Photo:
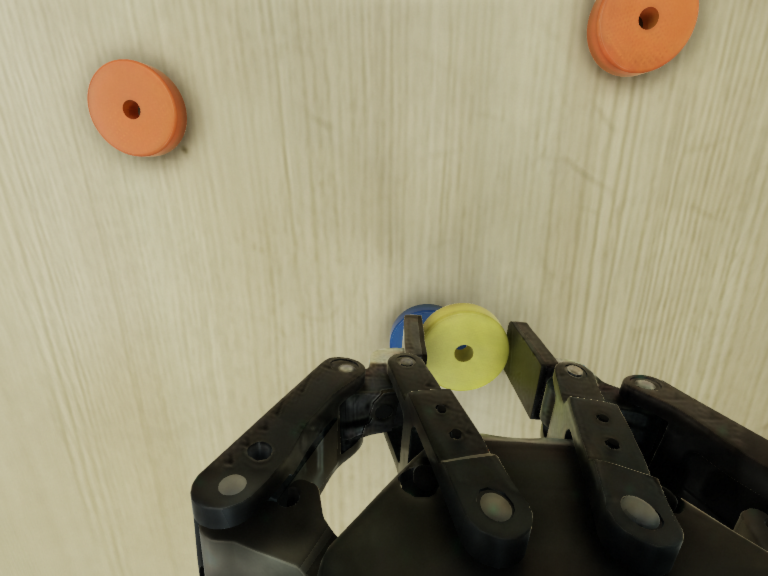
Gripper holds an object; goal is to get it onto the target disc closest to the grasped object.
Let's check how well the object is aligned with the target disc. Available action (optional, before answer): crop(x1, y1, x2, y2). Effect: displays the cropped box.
crop(360, 190, 580, 410)
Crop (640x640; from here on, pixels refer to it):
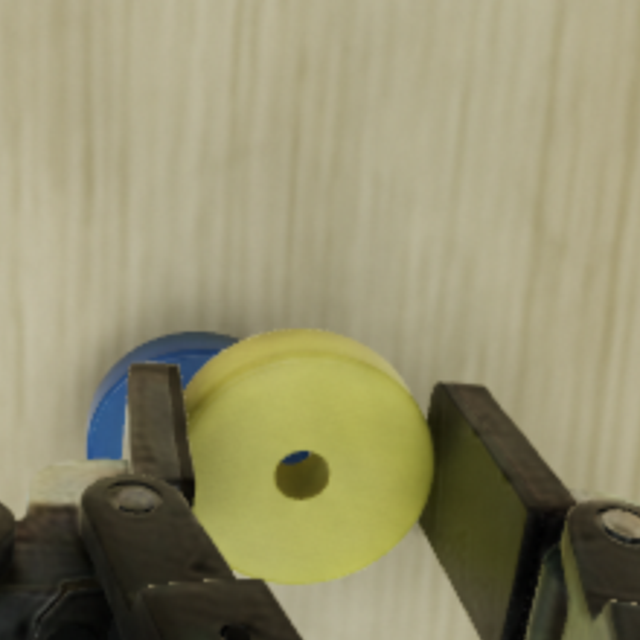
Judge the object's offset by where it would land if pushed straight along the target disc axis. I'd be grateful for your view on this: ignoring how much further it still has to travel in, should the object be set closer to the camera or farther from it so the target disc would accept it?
farther
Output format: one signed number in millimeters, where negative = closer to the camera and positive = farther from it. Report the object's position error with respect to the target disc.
-9
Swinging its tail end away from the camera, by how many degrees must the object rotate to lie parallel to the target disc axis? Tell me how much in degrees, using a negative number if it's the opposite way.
-2
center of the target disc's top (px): (198, 454)
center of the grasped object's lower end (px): (291, 441)
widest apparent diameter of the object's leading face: 253 px
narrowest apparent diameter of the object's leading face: 221 px
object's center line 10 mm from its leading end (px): (302, 475)
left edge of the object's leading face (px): (169, 469)
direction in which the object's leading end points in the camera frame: [0.01, -0.34, 0.94]
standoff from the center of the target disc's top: 20 mm
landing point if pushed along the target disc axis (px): (272, 386)
